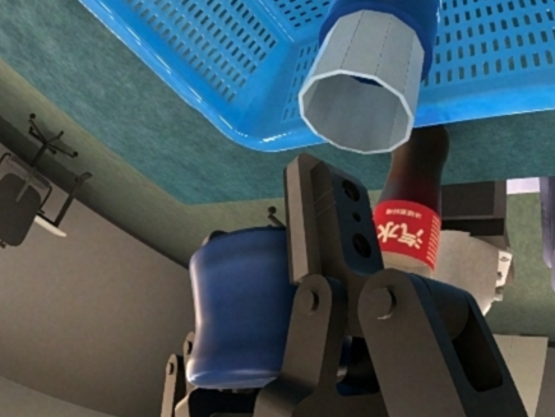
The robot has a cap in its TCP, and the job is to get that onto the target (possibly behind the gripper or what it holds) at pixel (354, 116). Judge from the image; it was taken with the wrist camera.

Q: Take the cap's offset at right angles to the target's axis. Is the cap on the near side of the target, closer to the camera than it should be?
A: No
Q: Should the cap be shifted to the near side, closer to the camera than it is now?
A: Yes
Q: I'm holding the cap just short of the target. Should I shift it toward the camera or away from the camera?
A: I should shift it toward the camera.
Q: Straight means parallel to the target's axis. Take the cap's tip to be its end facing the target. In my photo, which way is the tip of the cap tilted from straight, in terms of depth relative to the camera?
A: Away from the camera
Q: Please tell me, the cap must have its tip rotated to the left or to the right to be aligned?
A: To the right.
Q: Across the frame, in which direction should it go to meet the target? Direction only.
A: right
